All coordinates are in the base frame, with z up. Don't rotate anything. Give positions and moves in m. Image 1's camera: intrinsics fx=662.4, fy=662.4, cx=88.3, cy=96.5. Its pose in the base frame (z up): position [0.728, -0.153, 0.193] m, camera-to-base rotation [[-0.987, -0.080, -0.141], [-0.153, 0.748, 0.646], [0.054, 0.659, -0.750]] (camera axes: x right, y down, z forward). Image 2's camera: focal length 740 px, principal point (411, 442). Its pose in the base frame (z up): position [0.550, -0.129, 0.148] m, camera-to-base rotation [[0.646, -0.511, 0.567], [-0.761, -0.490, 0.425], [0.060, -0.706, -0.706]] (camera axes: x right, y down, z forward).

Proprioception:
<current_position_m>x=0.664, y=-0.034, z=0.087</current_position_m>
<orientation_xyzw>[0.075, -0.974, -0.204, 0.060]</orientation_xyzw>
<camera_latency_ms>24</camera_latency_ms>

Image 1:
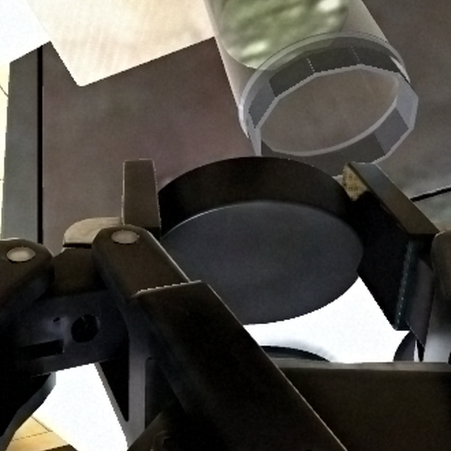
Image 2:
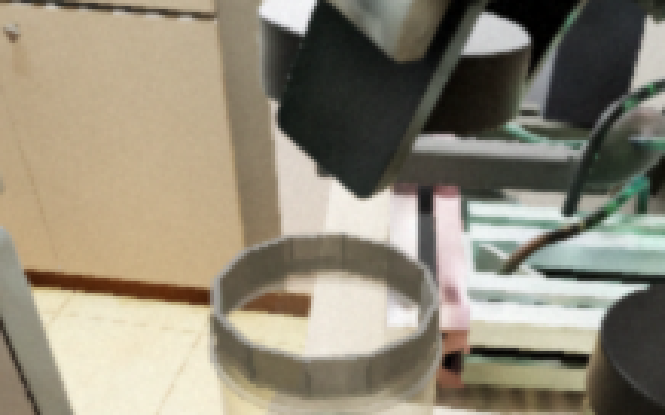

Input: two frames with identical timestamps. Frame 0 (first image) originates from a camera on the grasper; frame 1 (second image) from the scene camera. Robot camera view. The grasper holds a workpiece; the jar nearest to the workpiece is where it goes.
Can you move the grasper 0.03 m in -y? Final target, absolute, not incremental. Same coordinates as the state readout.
x=0.664, y=-0.064, z=0.087
